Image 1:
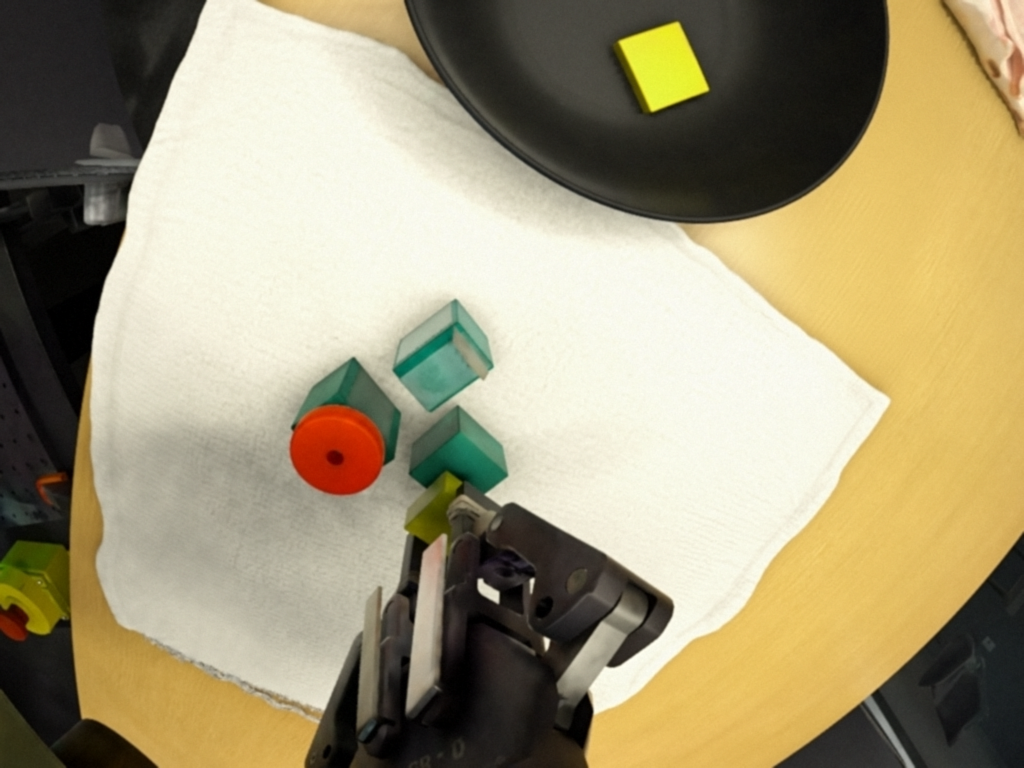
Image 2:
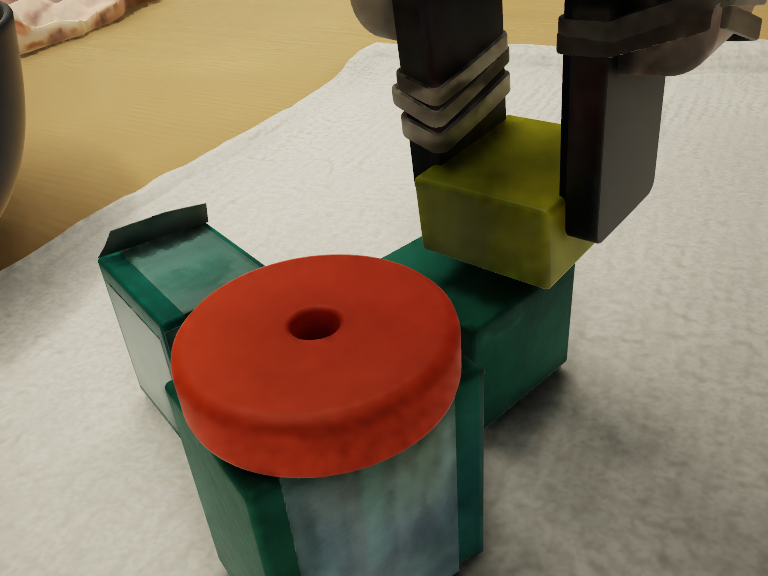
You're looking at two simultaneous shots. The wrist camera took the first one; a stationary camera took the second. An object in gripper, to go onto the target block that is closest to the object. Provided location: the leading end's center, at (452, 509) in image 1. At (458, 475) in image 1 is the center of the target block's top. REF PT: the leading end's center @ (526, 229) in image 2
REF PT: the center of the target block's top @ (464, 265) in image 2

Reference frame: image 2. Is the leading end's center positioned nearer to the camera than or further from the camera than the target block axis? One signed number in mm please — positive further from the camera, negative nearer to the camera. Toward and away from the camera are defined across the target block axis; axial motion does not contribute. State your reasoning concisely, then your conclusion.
Image 2: leading end at (526, 229), target block at (464, 265)
Image 1: leading end at (452, 509), target block at (458, 475)
Let g be the gap along the axis, d the offset away from image 2's camera, and s the offset to the right in image 2
s ≈ 11.6 mm
In image 2 it looks 6.4 mm out along the axis: 0.85 g + 0.52 d - 0.03 s = 6.4
In image 1 it looks -3.5 mm across the axis (right is positive): 0.98 d - 0.18 s = -3.5
Solving: g = 8.8 mm, d = -1.4 mm
Answer: -1.4
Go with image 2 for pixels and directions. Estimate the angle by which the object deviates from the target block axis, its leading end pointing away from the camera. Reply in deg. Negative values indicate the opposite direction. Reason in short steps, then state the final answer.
If it were straight, the object would be seen about 61° from end-on
It's seen about 58° from end-on
Its back end leans 61 - 58 = 3° nearer to the camera, so its leading end points further from the camera
Answer: 3
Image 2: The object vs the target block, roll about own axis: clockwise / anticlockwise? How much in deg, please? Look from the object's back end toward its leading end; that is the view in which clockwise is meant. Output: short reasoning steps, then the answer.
Across its leading end, its midline runs from (468, 213) to (592, 248)
Matched to the target block, that would run from (471, 210) to (588, 251)
So it's rolled about 5° anticlockwise
Answer: 5° anticlockwise
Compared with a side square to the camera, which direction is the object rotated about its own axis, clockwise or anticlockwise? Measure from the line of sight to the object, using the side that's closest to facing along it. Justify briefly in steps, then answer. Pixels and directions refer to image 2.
Across its leading end, its midline runs from (468, 213) to (592, 248)
Square to the camera, that would run from (455, 233) to (600, 226)
So it's rolled about 33° clockwise
Answer: clockwise
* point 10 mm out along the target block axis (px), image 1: (459, 489)
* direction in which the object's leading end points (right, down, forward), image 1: [-0.08, -0.35, 0.93]
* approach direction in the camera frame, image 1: [-0.12, -0.42, 0.90]
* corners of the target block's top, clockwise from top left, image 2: (351, 271), (458, 213), (578, 259), (472, 333)
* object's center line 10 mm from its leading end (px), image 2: (525, 182)
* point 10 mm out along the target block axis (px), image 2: (463, 220)
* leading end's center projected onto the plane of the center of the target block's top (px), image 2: (524, 269)
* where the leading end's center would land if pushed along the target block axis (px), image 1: (452, 496)
